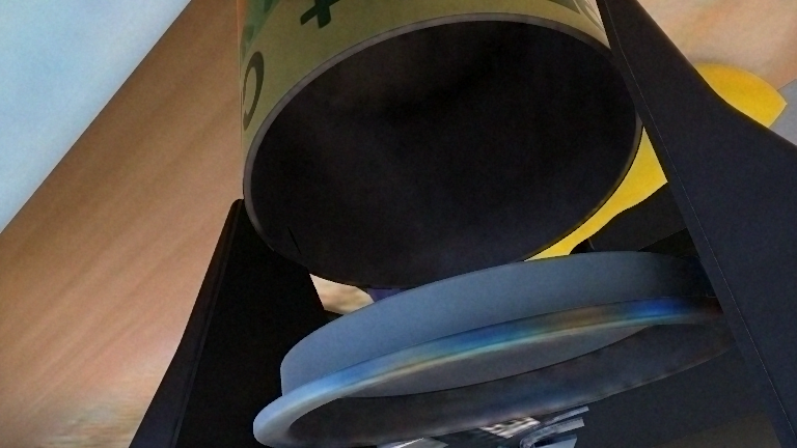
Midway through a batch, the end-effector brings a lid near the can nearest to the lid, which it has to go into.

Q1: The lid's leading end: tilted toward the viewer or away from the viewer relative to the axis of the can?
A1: Toward
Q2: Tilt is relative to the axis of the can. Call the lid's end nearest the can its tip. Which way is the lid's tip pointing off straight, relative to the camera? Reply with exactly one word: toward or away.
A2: toward
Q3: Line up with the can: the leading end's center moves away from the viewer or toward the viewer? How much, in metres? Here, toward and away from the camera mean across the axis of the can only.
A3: 0.0035 m toward
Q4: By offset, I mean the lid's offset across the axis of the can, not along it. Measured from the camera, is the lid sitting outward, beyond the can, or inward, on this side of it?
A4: Outward
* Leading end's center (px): (486, 335)
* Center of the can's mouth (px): (446, 183)
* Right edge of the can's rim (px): (636, 131)
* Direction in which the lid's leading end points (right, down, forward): [-0.19, -0.89, 0.41]
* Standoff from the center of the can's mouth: 0.0261 m
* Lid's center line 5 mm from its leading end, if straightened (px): (494, 367)
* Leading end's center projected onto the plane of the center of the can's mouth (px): (447, 196)
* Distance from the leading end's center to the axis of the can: 0.0035 m
